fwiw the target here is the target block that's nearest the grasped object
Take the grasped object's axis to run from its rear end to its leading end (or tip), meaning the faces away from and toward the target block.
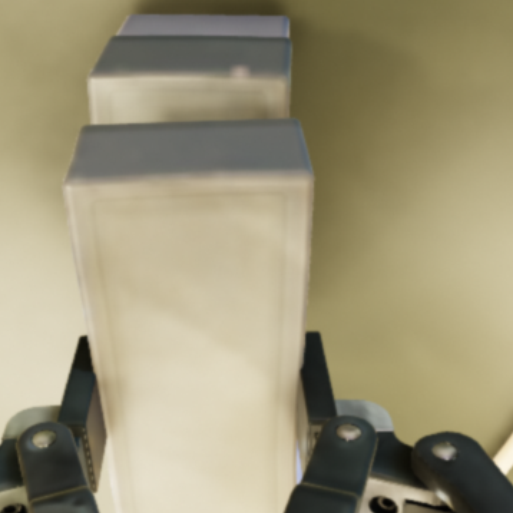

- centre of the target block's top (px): [194, 288]
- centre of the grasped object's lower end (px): [200, 337]
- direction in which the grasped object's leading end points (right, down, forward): [-0.01, -0.63, 0.77]
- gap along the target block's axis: 18 mm
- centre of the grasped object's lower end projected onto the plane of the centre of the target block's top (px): [207, 298]
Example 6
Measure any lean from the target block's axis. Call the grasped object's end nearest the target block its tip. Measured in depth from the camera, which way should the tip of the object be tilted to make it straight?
Toward the camera
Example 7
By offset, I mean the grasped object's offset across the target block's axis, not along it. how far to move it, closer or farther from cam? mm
closer, 3 mm
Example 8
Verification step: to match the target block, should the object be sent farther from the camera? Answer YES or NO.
NO
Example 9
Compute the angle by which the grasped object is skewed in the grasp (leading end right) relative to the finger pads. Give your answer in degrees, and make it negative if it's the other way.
-0.6
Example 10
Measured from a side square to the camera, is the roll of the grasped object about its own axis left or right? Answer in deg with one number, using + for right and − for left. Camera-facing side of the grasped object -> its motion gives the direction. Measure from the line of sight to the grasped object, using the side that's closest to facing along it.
-2.5
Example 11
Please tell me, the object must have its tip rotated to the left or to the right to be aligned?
To the right.
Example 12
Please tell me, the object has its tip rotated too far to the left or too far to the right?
Too far to the left.
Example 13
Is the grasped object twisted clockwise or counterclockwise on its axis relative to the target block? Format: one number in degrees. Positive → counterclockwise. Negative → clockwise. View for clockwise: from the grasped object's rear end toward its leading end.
0.5
